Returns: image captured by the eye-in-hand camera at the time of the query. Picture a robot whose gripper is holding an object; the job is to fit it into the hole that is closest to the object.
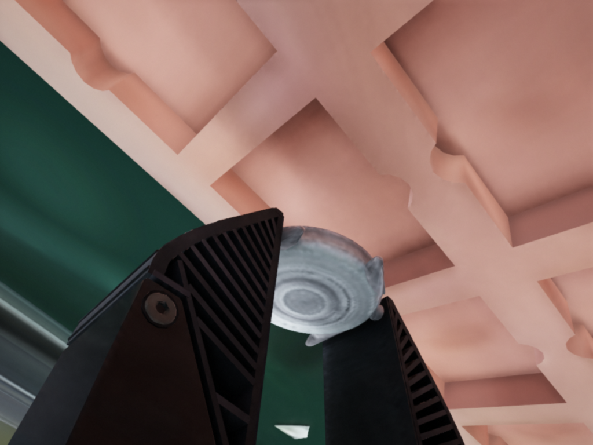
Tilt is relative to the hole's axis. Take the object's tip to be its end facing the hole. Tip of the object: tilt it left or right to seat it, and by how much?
Right by 7°

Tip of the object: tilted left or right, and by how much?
Left by 7°

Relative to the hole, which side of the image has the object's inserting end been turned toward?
Left

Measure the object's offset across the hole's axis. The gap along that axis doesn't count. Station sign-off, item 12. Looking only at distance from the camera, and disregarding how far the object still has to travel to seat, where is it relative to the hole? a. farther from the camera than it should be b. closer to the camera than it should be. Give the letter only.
b
